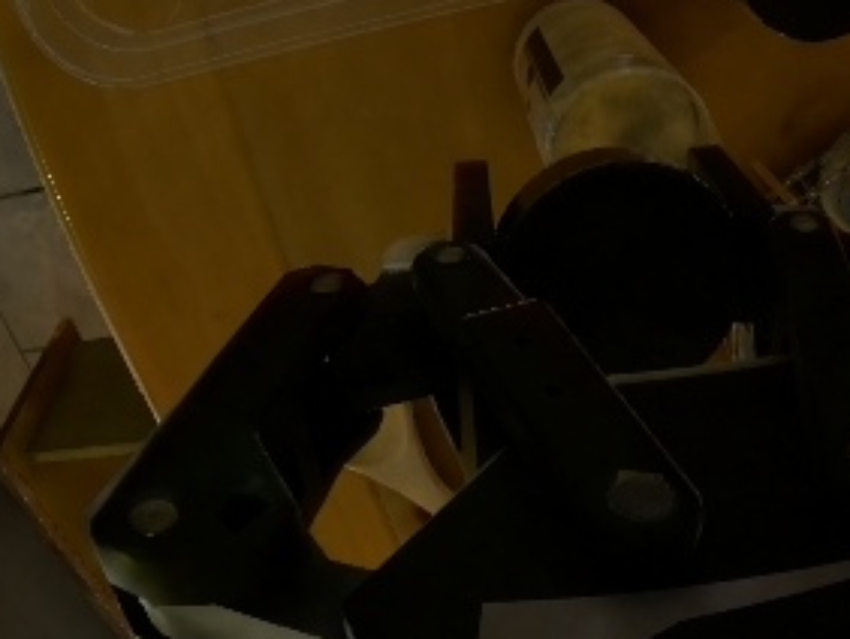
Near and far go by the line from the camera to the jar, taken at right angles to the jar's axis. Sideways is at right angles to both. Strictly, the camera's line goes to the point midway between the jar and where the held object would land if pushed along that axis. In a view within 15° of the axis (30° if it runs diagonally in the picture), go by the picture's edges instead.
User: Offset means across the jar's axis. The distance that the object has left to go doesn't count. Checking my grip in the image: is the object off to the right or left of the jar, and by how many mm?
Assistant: Left, 15 mm
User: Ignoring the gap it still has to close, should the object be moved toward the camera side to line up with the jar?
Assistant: No
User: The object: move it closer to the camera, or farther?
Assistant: Farther
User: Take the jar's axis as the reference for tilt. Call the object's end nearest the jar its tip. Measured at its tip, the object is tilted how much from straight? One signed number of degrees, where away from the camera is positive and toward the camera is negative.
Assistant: +10°
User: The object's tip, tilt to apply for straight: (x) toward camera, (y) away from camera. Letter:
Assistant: x
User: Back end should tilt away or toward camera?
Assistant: away
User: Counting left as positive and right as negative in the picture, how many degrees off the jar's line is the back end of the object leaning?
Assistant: -5°
